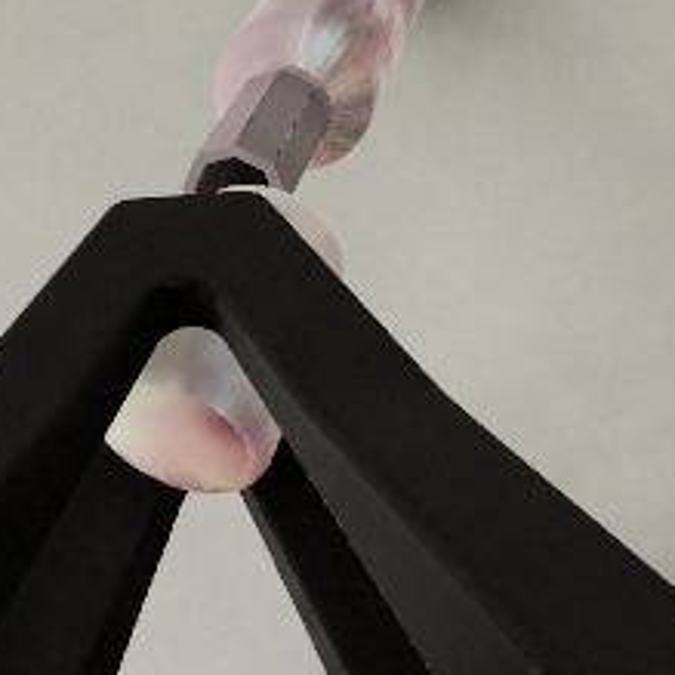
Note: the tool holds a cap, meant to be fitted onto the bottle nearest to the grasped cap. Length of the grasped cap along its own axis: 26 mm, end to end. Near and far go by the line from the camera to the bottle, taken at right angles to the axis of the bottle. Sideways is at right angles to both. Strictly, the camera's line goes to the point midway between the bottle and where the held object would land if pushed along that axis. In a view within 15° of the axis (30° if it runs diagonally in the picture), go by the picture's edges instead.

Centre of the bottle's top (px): (234,194)
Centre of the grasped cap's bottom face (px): (268,245)
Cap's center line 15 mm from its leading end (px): (218,350)
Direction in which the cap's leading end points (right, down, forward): [0.33, -0.69, 0.64]
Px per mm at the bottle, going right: 8.6
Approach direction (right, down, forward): [0.28, -0.56, 0.78]
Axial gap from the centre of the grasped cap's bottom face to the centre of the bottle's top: 16.6 mm
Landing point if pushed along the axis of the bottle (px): (305,171)

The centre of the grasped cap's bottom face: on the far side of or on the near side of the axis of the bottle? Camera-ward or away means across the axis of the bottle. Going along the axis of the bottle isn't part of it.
Near side

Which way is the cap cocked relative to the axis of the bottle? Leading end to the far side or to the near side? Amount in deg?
12° to the near side

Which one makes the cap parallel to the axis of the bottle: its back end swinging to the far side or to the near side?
Near side
